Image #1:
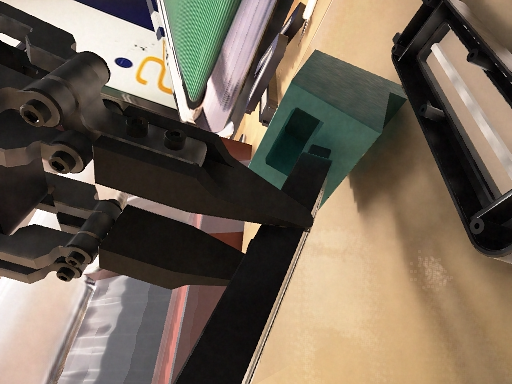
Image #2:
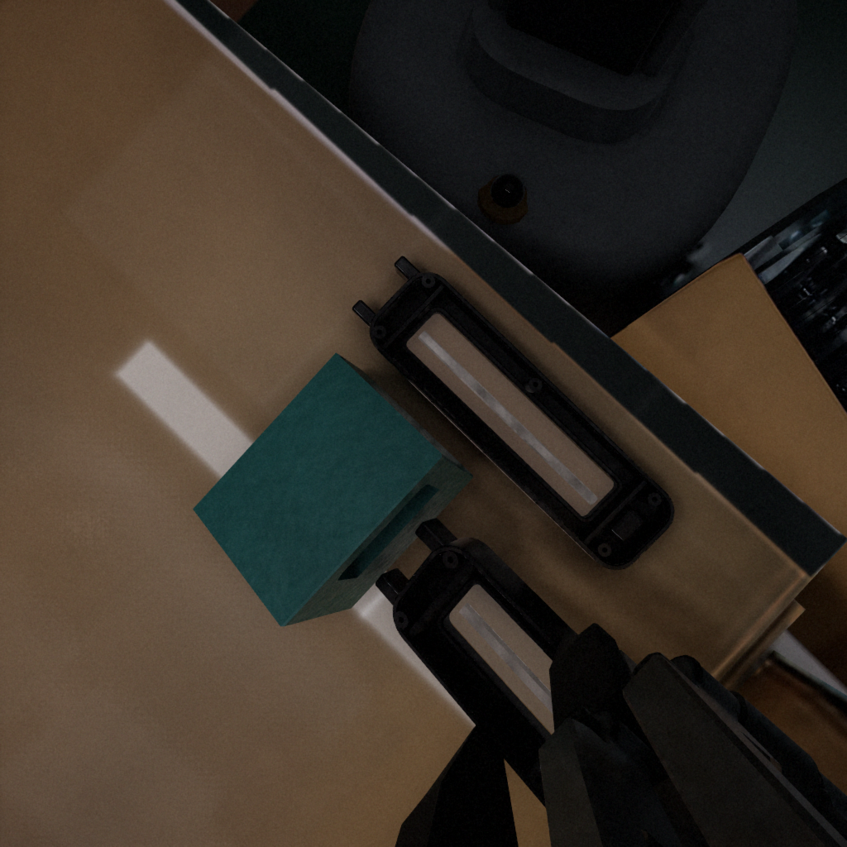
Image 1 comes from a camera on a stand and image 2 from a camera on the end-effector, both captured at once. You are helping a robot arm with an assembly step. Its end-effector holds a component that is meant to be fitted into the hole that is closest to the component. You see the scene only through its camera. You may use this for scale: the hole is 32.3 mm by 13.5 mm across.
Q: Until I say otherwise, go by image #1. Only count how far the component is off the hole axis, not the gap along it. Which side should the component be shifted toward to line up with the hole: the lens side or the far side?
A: the lens side
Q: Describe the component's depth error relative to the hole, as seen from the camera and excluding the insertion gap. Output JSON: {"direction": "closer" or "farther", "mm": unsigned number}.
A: {"direction": "farther", "mm": 4.9}
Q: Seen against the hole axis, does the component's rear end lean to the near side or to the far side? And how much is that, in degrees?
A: near side, 1°
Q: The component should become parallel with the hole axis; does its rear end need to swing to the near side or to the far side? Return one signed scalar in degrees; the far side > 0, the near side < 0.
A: 1
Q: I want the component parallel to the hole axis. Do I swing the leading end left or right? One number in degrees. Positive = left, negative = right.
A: 1
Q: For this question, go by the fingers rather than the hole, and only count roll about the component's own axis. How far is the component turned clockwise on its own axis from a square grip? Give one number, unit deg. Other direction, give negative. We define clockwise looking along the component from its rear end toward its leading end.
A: -11
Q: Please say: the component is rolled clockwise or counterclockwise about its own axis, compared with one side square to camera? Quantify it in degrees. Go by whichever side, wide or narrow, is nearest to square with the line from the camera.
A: counterclockwise, 8°
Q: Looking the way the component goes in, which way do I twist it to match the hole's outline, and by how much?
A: Clockwise, 17°
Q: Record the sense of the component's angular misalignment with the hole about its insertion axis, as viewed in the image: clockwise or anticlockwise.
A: anticlockwise
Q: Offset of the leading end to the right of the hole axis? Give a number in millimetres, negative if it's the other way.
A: 13.9
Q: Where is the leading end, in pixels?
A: (315, 169)
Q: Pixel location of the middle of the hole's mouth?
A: (291, 143)
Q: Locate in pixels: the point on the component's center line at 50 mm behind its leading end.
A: (276, 253)
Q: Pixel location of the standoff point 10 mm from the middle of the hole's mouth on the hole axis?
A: (284, 156)
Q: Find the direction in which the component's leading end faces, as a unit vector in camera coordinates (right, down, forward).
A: [0.37, -0.58, 0.73]
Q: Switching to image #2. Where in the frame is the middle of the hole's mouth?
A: (389, 533)
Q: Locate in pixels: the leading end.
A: (404, 550)
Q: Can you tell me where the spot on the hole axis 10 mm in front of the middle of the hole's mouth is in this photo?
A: (416, 562)
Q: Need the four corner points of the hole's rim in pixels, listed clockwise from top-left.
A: (425, 483), (439, 489), (357, 577), (334, 581)
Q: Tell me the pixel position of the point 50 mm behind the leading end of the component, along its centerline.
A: (543, 700)
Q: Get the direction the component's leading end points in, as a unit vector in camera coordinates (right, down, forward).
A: [-0.68, -0.63, 0.38]
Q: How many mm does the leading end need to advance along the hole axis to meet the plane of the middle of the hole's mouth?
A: 2.6 mm
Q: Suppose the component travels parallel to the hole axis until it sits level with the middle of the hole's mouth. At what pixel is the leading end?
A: (398, 543)
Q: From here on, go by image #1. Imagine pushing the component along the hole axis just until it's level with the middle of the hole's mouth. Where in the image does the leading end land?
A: (316, 166)
